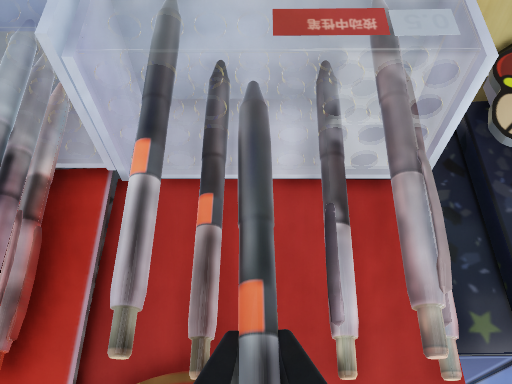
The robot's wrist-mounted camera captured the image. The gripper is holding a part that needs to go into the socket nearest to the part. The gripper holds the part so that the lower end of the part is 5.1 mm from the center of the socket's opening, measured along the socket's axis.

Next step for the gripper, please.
It's lined up and straight, so guide it straight in.
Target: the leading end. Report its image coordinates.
(253, 82)
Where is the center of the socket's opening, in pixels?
(252, 76)
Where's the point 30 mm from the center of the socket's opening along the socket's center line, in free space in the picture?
(251, 140)
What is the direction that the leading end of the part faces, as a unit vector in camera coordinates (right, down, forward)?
[-0.02, -0.84, 0.54]
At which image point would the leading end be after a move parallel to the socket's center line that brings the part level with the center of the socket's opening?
(253, 73)
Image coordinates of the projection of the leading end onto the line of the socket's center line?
(252, 86)
